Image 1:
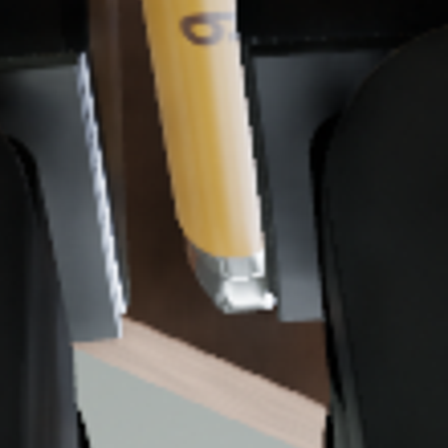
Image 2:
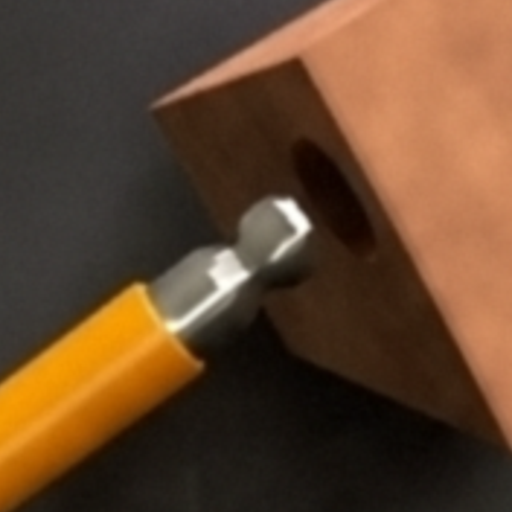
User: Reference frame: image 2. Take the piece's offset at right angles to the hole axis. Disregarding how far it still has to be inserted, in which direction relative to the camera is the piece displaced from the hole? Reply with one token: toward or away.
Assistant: toward
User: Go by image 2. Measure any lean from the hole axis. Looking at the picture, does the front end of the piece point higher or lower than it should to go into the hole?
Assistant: higher
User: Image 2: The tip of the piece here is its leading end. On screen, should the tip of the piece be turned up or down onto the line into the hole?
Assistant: down
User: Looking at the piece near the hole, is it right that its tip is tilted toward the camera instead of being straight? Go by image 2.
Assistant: Yes
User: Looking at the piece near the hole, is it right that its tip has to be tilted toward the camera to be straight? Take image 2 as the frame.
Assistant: No
